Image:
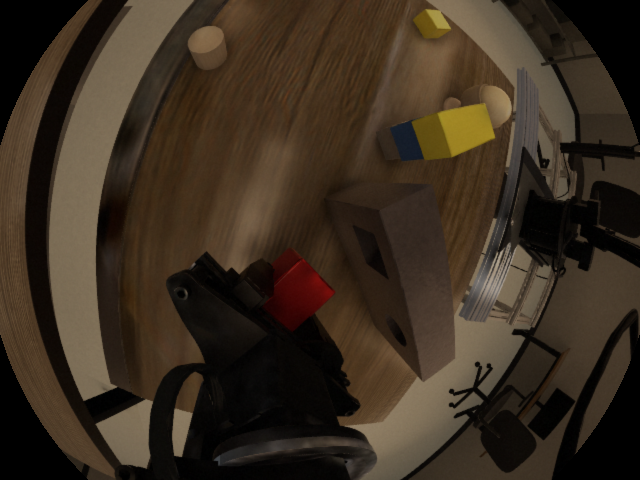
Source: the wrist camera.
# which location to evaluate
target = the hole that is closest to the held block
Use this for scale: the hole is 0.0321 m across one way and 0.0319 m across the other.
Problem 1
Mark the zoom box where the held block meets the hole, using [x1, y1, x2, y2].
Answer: [270, 150, 470, 350]
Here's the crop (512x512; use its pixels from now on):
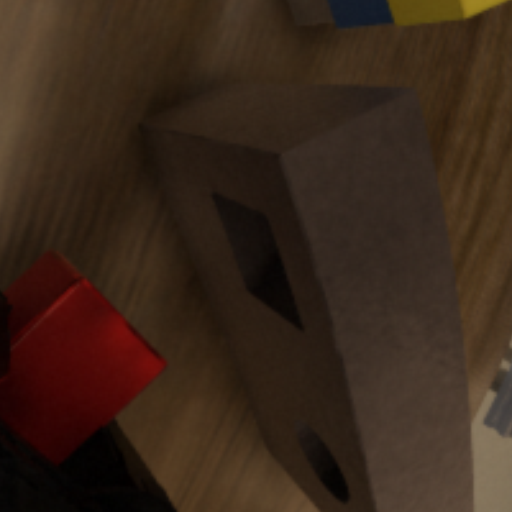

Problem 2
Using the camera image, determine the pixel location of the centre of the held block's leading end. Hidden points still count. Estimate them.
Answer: x=108, y=302

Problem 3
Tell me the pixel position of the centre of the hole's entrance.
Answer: x=255, y=258

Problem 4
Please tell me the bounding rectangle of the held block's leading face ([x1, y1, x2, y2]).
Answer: [52, 244, 171, 366]

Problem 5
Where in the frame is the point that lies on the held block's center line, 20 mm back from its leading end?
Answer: x=48, y=360

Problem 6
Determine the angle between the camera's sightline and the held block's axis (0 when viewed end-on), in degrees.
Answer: 88.8°

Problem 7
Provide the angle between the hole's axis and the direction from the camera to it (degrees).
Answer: 72.3°

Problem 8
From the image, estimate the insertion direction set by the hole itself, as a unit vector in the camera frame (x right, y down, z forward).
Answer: [0.89, -0.44, 0.14]

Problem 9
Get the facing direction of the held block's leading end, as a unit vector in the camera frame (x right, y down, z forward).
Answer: [0.72, -0.68, 0.13]

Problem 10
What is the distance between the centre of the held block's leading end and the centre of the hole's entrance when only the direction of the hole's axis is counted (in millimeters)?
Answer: 37 mm

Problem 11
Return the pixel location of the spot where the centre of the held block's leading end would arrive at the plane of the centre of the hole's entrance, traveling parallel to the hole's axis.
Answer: x=242, y=233

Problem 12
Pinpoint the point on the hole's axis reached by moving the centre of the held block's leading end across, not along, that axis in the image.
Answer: x=122, y=328

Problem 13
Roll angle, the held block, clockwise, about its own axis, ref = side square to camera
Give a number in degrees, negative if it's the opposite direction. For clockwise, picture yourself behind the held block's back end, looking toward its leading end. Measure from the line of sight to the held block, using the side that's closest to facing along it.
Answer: 24.4

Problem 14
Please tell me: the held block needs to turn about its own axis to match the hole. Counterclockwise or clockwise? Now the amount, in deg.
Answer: Clockwise, 0.4°

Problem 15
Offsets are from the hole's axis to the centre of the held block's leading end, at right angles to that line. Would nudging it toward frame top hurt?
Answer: Yes

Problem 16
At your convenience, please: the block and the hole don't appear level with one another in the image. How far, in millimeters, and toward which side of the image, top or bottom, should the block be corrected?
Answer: Toward the bottom, 7 mm

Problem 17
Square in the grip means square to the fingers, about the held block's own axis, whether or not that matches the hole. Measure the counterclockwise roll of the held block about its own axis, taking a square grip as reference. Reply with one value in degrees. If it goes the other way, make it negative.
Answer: -5.1

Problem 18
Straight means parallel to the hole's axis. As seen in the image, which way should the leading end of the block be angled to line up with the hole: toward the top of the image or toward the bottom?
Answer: bottom

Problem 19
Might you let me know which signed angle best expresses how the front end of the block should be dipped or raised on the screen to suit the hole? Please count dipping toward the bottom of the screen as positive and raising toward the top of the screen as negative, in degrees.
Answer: +16.9°
